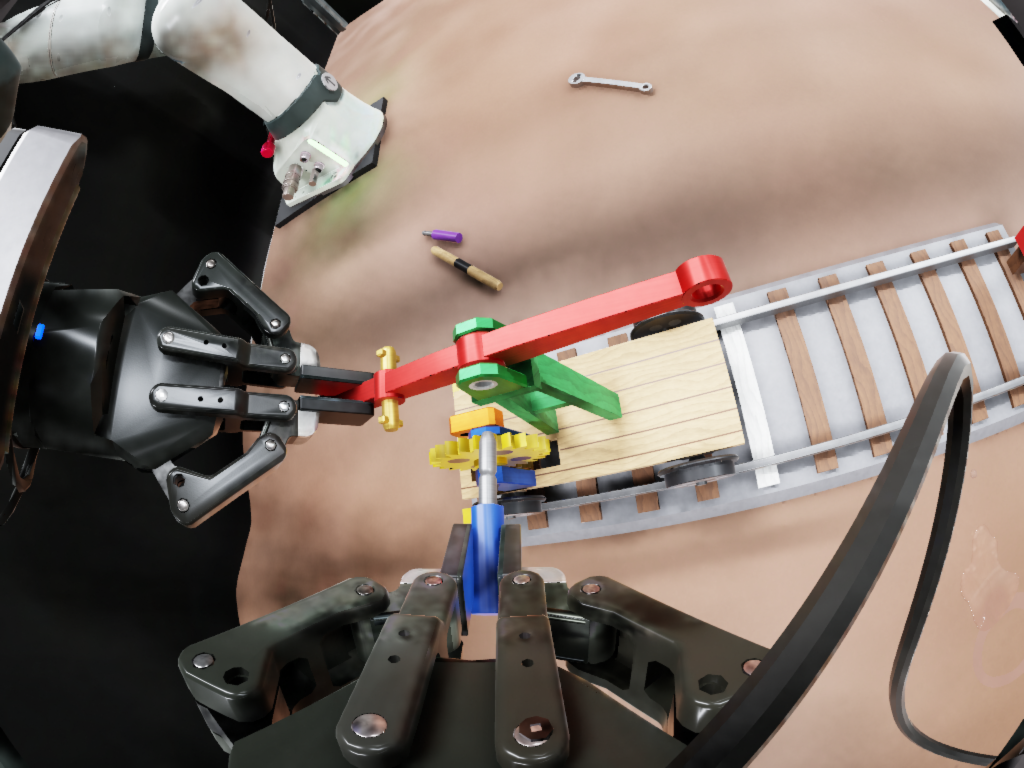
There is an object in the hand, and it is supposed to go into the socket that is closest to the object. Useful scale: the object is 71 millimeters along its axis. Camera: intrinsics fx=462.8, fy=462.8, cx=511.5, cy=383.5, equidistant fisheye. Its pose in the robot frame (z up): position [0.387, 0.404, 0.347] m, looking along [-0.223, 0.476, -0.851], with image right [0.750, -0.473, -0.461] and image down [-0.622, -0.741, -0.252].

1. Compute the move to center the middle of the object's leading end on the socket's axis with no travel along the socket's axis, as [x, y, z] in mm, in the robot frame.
[0.9, -0.5, 1.6]

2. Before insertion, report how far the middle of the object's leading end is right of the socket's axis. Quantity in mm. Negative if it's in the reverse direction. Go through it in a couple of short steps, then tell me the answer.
Leading end at [487, 433], socket at [483, 385]
Gap along the axis ≈ 20.2 mm
Pushed straight in, it lands at [482, 386]
Its miss has a component of 0.4 px left
Scale that way ≈ 2.41 px/mm
Offset = 0.4 / 2.41 = 0.2 mm
Answer: -0.2

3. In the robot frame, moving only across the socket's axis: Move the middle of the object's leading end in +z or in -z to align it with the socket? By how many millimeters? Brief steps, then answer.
Move right ≈ 0.2 mm, along [0.79, -0.37, -0.49]
Move away from the camera ≈ -1.9 mm, along [-0.44, 0.21, -0.87]
z: 0.2 × -0.49 + -1.9 × -0.87 = 1.6 mm
Answer: +z, 1.6 mm

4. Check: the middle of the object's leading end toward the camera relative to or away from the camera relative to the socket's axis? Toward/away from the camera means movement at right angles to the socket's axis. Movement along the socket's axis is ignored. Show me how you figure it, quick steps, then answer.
Leading end at [487, 433], socket at [483, 385]
Gap along the axis ≈ 20.2 mm
Pushed straight in, it lands at [482, 386]
Its miss has a component of 1.5 px away from the camera
Scale that way ≈ 0.81 px/mm
Offset = 1.5 / 0.81 = 1.9 mm
Answer: Away

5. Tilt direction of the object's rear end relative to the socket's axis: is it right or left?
Left

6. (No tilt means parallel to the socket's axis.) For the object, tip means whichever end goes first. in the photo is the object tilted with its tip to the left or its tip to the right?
right

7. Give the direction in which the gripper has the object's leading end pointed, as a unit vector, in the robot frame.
[0.39, 0.89, -0.23]

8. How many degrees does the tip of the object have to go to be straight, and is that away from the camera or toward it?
13°, toward the camera

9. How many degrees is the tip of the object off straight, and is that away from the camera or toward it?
13°, away from the camera

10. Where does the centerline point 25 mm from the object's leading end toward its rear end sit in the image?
[487, 492]

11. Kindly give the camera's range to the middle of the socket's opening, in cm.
19.1 cm

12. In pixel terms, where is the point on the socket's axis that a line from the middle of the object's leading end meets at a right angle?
[488, 432]

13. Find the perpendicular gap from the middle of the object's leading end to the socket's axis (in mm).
1.9 mm
